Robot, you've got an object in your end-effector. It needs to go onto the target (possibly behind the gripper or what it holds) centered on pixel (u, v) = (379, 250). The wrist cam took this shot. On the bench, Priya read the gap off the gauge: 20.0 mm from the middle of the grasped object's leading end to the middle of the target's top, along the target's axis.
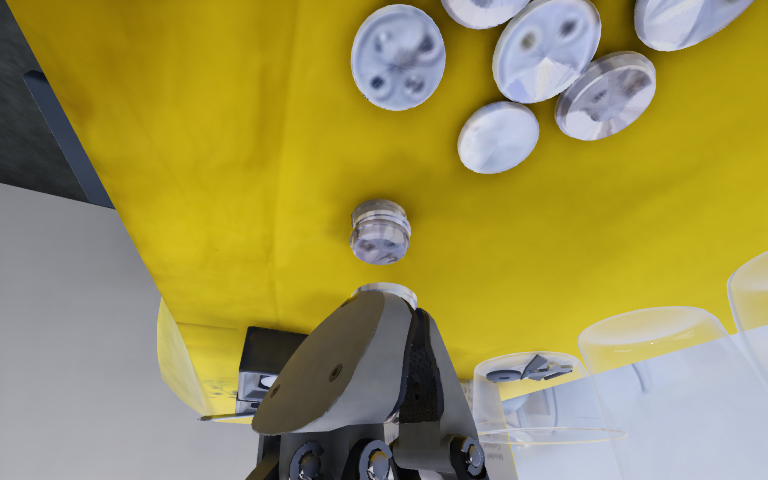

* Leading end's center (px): x=383, y=298
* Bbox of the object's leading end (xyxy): [351, 281, 416, 312]
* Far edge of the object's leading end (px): x=383, y=312
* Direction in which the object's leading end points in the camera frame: [0.03, -0.78, 0.63]
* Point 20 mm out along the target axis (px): x=377, y=292
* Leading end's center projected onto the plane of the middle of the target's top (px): x=384, y=256
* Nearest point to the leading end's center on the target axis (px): x=377, y=292
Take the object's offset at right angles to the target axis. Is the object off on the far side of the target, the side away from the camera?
Yes
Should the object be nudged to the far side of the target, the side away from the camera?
No
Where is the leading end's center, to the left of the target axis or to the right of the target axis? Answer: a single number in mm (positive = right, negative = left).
2.4
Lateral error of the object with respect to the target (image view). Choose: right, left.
Right
